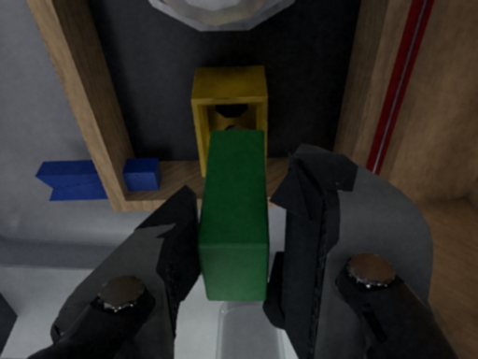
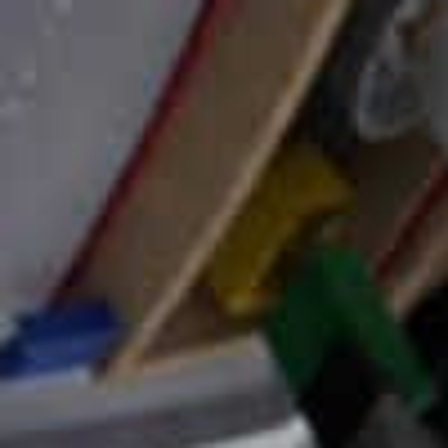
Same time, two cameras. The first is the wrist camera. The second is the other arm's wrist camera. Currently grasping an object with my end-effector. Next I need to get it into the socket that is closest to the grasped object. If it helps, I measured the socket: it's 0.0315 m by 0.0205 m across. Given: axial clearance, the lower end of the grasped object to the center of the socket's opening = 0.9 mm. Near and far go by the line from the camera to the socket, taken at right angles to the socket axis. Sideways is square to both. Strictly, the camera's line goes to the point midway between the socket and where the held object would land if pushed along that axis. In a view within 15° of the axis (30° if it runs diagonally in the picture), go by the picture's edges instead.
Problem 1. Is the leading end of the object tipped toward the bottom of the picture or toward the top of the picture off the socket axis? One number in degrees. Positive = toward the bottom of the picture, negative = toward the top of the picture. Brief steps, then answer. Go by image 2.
Leading end at (294, 264)
20 mm back along its center line: (328, 321)
If it were straight, that would be at (329, 321)
The difference has a component of 1.4 px toward the bottom of the picture
At about 3.8 px/mm, that's 1.4 / 3.8 = 0.4 mm
Its tail end leans asin(0.4 / 20) = 1° that way, so its leading end points toward the top of the picture
=> -1
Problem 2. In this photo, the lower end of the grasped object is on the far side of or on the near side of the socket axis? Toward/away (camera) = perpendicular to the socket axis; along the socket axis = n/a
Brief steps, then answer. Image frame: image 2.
Image 2: leading end at (294, 264), socket at (292, 257)
Image 1: leading end at (238, 147), socket at (231, 141)
Let g be the gap along the axis, d the offset away from image 2's camera, and s the offset downward in image 2
s ≈ 0.5 mm
In image 2 it looks 2.1 mm out along the axis: 0.93 g + 0.36 d = 2.1
In image 1 it looks 2.7 mm across the axis (right is positive): 0.85 d - 0.53 s = 2.7
Solving: g = 0.9 mm, d = 3.5 mm
=> Far side
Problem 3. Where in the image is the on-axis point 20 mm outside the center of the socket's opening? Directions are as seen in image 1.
(231, 176)
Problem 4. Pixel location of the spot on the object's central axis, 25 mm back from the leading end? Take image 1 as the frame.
(237, 193)
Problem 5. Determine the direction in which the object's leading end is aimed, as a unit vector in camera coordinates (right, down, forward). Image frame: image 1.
[0.02, -0.70, 0.71]
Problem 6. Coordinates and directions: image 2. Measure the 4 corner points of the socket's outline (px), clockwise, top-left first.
(298, 216), (345, 205), (285, 293), (237, 306)
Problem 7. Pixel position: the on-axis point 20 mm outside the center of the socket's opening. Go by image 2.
(327, 314)
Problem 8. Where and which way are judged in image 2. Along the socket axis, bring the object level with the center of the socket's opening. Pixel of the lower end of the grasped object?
(293, 261)
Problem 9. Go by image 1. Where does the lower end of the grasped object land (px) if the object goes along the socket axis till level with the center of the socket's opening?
(238, 145)
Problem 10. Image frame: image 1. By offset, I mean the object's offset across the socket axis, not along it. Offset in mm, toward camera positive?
-2.3 mm
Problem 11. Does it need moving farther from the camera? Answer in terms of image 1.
No.
